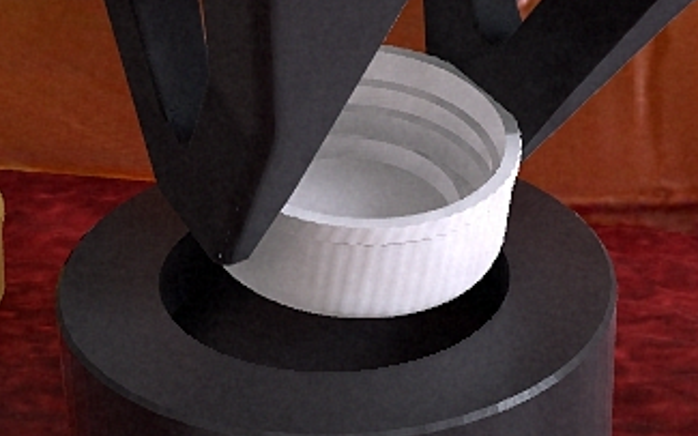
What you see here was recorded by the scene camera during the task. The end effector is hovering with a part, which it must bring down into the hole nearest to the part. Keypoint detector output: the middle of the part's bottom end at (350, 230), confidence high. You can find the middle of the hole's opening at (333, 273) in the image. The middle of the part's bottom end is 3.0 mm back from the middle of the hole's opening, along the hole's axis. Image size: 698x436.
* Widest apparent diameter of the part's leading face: 299 px
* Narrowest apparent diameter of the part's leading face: 181 px
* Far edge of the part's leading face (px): (349, 143)
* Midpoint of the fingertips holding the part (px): (340, 178)
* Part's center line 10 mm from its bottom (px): (356, 156)
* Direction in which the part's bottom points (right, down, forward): [-0.03, 0.81, 0.58]
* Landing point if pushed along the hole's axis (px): (351, 253)
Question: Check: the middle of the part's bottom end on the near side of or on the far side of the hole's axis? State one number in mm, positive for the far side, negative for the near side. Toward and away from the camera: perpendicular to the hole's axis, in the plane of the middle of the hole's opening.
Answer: 4.3
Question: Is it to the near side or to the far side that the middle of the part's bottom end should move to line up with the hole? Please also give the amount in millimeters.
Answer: Near side, 4.3 mm
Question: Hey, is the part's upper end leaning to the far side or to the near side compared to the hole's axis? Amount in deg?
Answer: Near side, 7.4°
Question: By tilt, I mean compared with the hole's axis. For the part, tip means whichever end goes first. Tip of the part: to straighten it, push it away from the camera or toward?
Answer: Toward
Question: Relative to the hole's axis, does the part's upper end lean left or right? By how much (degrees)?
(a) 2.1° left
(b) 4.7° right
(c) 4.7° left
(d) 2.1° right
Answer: b
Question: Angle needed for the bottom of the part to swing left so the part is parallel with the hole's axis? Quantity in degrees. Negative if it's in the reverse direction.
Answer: -4.7
